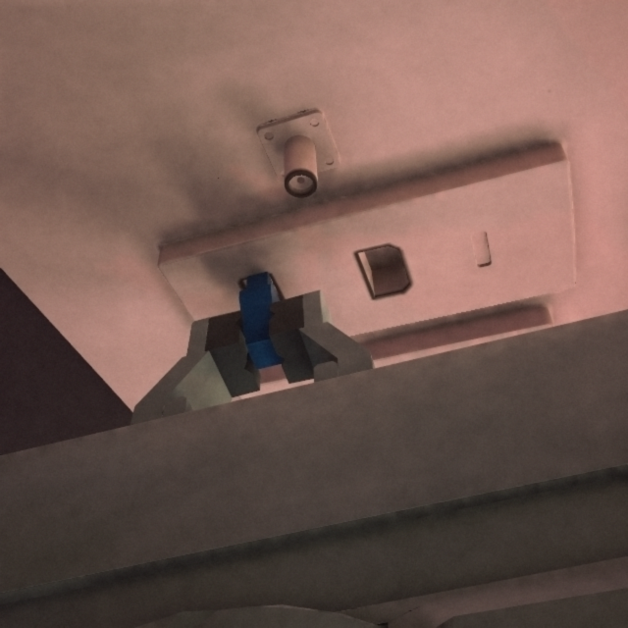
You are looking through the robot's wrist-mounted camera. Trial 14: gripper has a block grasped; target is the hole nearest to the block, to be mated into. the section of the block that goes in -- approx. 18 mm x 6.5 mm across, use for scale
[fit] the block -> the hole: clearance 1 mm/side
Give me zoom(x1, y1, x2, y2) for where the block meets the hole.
zoom(170, 230, 380, 440)
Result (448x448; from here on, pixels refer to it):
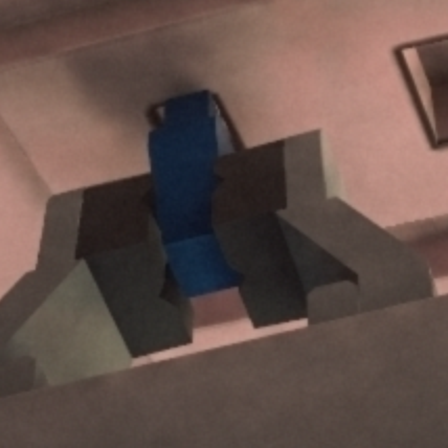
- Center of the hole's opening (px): [207, 149]
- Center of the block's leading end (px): [207, 143]
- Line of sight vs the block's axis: 36°
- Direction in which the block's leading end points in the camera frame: [-0.04, -0.61, 0.79]
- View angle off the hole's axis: 48°
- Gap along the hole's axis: 2.7 mm
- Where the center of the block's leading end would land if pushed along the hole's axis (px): [208, 129]
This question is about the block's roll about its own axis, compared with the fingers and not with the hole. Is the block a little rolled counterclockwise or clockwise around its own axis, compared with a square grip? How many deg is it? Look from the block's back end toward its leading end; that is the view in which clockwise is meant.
Counterclockwise, 1°
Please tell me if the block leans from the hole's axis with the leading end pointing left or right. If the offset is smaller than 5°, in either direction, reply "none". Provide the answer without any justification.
none
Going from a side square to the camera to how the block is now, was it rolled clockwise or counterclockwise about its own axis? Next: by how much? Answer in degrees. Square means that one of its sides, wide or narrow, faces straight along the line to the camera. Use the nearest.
Counterclockwise, 20°
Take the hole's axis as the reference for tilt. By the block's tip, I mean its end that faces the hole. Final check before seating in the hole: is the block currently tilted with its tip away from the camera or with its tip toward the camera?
It is tilted with its tip 11° away from the camera.
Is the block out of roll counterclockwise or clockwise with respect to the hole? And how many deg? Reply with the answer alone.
Clockwise, 1°
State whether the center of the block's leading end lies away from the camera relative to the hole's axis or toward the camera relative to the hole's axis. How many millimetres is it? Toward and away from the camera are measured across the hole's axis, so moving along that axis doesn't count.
Toward, 4.1 mm
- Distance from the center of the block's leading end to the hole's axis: 4.1 mm
